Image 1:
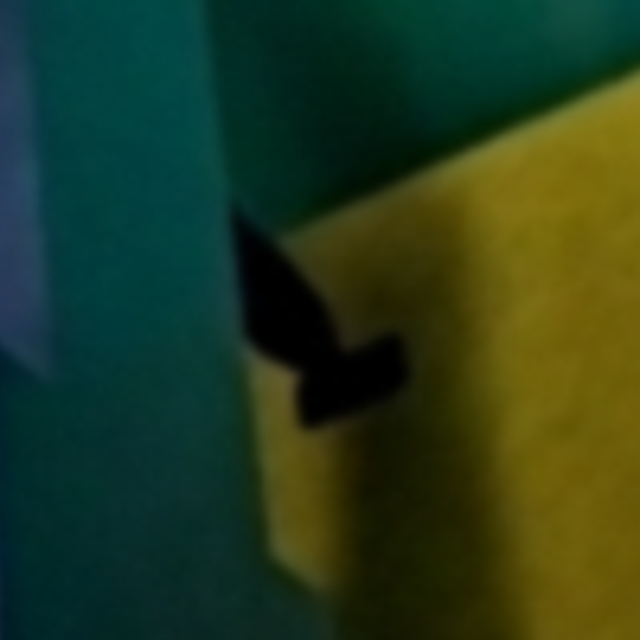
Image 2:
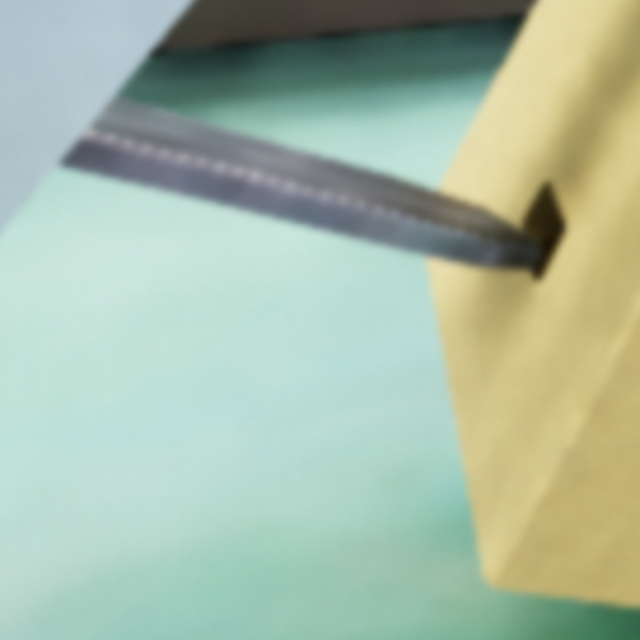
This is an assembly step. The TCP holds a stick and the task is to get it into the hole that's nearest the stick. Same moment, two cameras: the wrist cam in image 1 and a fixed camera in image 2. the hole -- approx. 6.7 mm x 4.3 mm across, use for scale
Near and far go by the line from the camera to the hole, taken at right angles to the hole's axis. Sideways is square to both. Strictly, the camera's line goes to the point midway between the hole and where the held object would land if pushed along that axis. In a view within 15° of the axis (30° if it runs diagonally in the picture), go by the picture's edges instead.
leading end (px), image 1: [331, 372]
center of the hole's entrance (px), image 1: [350, 382]
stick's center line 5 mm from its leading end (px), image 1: [284, 318]
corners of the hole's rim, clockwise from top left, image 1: [293, 377], [401, 329], [409, 388], [299, 436]
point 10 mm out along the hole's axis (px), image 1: [254, 271]
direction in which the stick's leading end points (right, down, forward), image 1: [0.57, 0.65, 0.51]
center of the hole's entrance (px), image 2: [542, 229]
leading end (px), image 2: [536, 254]
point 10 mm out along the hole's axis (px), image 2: [401, 188]
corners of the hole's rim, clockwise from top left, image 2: [546, 175], [568, 230], [537, 288], [518, 229]
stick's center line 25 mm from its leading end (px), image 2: [140, 148]
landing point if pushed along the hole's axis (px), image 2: [536, 254]
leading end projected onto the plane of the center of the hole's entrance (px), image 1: [332, 373]
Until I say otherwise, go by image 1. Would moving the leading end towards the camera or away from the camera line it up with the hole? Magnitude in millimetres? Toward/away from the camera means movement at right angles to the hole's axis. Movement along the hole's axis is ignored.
towards, 2 mm
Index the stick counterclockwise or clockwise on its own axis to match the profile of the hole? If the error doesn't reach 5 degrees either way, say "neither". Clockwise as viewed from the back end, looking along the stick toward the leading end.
neither
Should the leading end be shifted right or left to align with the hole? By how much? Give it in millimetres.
0 mm
